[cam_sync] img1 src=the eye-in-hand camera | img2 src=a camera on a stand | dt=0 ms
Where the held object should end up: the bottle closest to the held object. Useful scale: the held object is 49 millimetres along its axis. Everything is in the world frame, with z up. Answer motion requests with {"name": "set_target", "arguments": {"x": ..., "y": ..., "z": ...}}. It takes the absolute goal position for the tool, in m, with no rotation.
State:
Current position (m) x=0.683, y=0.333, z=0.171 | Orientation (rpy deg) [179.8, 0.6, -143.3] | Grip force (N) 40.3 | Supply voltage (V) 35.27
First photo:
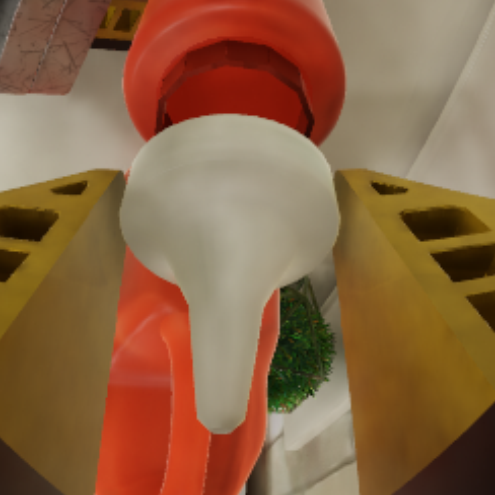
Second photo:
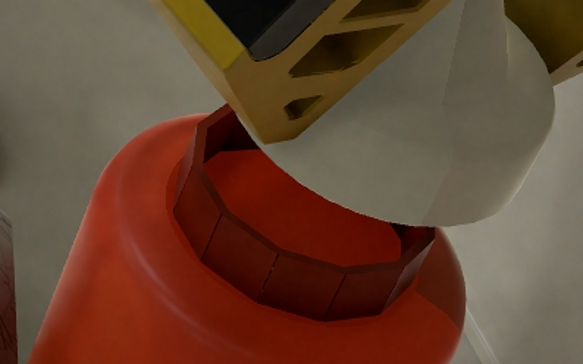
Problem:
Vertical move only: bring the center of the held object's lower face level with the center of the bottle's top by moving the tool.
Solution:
{"name": "set_target", "arguments": {"x": 0.683, "y": 0.333, "z": 0.156}}

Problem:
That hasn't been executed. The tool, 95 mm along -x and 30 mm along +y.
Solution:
{"name": "set_target", "arguments": {"x": 0.588, "y": 0.363, "z": 0.171}}
